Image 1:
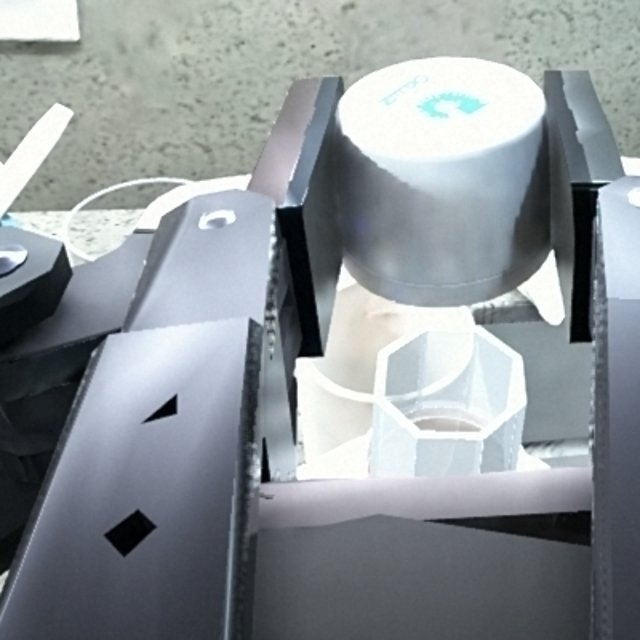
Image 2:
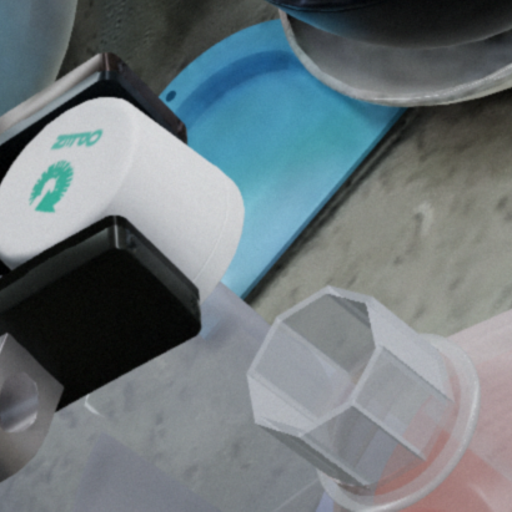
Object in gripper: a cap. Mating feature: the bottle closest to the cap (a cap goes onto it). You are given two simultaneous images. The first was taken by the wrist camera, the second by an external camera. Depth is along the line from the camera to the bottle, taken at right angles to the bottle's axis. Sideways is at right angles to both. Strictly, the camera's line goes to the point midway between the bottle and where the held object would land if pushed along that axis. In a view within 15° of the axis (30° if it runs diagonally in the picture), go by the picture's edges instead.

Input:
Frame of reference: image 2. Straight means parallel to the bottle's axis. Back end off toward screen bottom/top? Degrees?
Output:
Toward screen top, 2.2°
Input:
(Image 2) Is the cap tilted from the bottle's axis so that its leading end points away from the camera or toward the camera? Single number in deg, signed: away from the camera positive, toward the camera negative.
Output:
-6.2
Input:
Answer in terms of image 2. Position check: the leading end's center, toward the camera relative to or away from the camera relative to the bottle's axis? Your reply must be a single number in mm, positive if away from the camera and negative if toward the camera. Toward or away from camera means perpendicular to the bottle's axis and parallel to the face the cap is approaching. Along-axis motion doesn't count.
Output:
+5
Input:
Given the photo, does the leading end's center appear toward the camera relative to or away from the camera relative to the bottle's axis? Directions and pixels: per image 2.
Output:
Away
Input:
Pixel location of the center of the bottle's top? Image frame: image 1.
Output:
[451, 377]
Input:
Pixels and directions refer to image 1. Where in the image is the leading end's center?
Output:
[447, 234]
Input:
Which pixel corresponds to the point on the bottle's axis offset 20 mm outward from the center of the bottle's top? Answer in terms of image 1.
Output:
[460, 283]
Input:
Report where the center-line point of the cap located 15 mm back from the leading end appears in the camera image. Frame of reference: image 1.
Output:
[443, 149]
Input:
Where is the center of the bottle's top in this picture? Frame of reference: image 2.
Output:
[313, 360]
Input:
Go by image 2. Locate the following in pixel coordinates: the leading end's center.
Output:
[162, 262]
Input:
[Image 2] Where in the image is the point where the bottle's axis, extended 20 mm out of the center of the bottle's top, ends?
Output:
[235, 301]
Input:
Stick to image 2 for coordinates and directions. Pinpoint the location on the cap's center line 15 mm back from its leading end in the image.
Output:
[96, 207]
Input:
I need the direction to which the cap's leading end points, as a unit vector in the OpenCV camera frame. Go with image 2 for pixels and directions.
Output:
[0.62, 0.56, 0.55]
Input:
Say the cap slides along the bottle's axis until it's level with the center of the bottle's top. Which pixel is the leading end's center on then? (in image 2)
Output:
[290, 359]
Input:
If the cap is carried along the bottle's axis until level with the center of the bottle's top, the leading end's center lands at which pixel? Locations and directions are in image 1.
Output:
[433, 395]
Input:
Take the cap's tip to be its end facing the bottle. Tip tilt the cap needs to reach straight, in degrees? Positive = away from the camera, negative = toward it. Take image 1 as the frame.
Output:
-1.6°
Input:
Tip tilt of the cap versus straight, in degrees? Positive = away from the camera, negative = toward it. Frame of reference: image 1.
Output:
+1.6°
